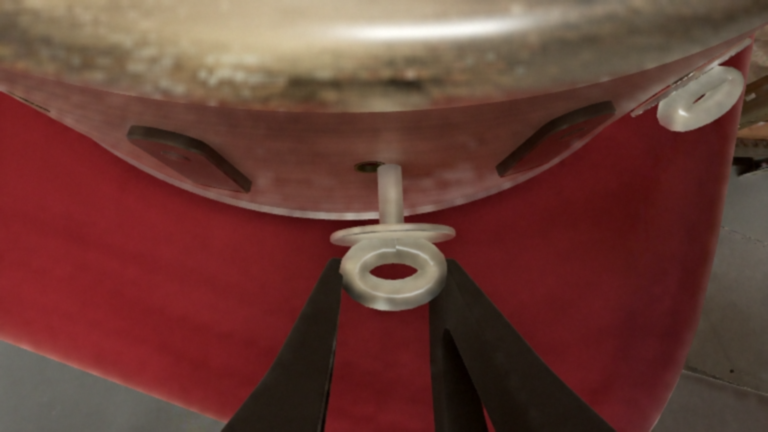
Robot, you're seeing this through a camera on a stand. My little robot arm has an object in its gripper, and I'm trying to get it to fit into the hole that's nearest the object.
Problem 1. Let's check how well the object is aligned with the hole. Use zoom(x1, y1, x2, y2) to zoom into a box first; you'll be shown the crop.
zoom(330, 110, 510, 290)
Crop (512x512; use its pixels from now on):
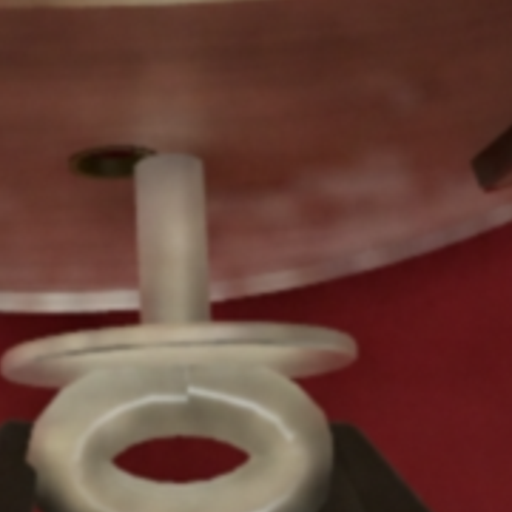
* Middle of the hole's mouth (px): [114, 165]
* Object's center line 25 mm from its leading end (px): [183, 480]
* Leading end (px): [168, 165]
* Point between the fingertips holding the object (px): [167, 467]
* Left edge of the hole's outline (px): [76, 168]
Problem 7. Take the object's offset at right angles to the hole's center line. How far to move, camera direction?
3.2 mm away from the camera.
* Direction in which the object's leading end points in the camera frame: [-0.04, -0.98, 0.19]
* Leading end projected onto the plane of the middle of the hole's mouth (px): [167, 149]
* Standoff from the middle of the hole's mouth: 1.3 mm
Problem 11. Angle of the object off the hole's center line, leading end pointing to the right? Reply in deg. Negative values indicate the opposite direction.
1
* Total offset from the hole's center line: 5.5 mm
